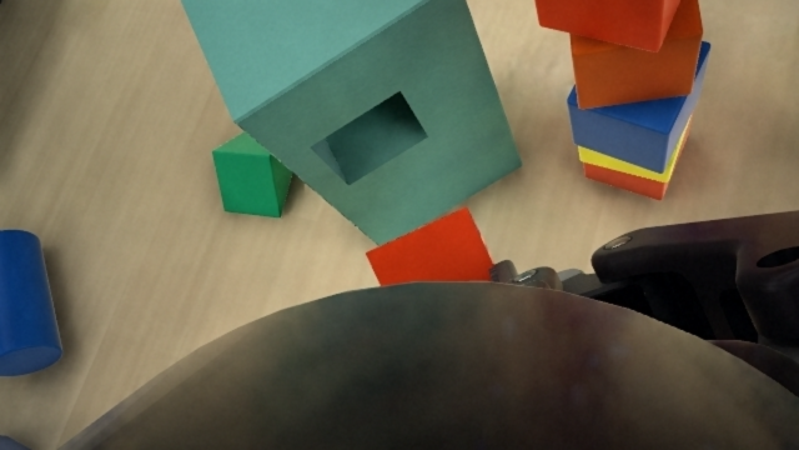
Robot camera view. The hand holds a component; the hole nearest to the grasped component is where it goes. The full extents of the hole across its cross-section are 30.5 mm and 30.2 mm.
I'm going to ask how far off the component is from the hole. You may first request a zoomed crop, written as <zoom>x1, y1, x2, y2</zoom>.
<zoom>230, 0, 530, 300</zoom>
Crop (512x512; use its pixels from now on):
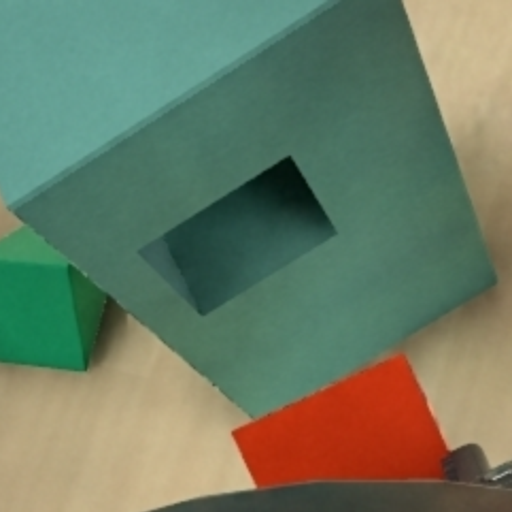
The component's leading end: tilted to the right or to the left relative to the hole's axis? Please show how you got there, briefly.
Leading end at [338, 420]
10 mm back along its center line: [359, 474]
If it were straight, that would be at [365, 471]
The difference has a component of 6.5 px to the left
At about 6.22 px/mm, that's 6.5 / 6.22 = 1.0 mm
Its rear end leans asin(1.0 / 10) = 6° that way, so its leading end points to the right
So: right
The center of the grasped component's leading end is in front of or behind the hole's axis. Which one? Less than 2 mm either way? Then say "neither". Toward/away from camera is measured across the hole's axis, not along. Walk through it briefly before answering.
Leading end at [338, 420], hole at [242, 242]
Gap along the axis ≈ 39.0 mm
Pushed straight in, it lands at [241, 242]
Its miss has a component of 0.6 px toward the viewer
Scale that way ≈ 3.01 px/mm
Offset = 0.6 / 3.01 = 0.2 mm
So: neither
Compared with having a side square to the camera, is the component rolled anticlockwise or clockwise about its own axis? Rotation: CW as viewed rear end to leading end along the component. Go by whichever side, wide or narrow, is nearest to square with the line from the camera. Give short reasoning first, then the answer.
Across its leading end, its midline runs from [258, 456] to [419, 383]
Square to the camera, that would run from [255, 453] to [420, 386]
So it's rolled about 6° anticlockwise
So: anticlockwise
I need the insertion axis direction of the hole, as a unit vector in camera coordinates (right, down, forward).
[-0.43, -0.80, 0.42]
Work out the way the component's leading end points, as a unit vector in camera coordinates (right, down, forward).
[-0.33, -0.85, 0.41]
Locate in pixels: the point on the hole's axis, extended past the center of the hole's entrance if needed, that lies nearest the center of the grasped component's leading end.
[339, 420]
